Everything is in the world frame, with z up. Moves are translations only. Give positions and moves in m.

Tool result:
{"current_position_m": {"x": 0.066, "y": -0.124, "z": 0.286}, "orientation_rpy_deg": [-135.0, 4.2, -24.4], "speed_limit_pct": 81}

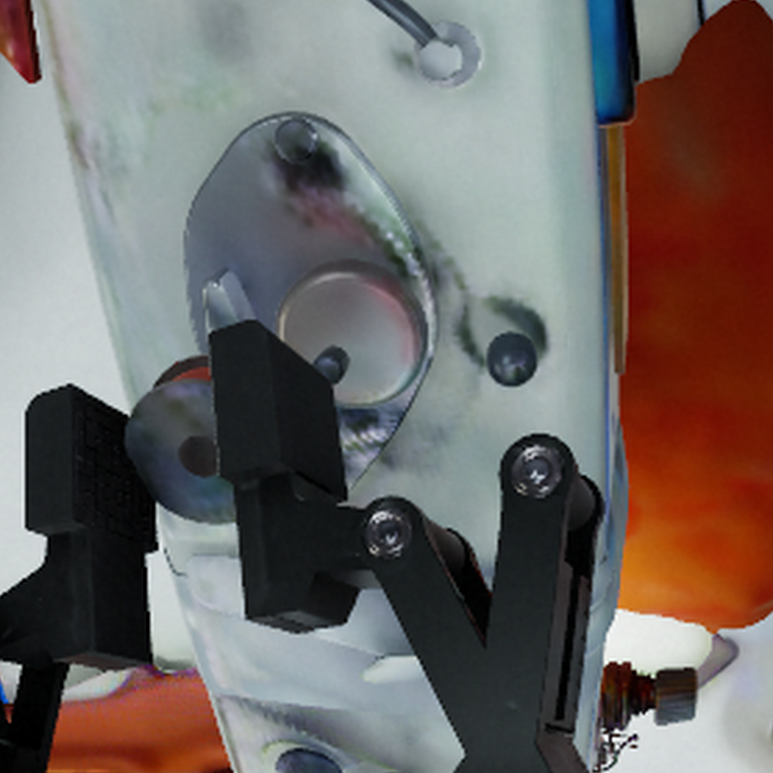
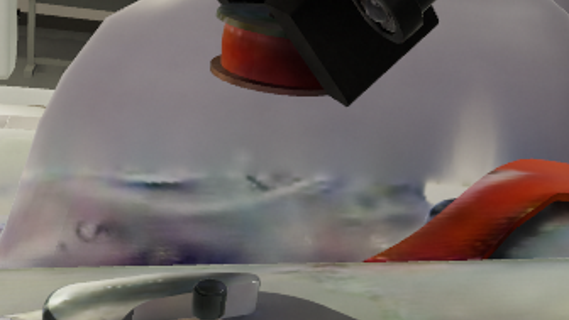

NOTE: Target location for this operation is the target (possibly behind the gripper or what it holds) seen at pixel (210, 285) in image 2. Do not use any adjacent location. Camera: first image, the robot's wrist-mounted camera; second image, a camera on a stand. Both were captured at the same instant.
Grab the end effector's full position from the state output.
{"x": 0.066, "y": -0.124, "z": 0.286}
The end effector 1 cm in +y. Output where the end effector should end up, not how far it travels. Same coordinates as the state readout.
{"x": 0.066, "y": -0.114, "z": 0.286}
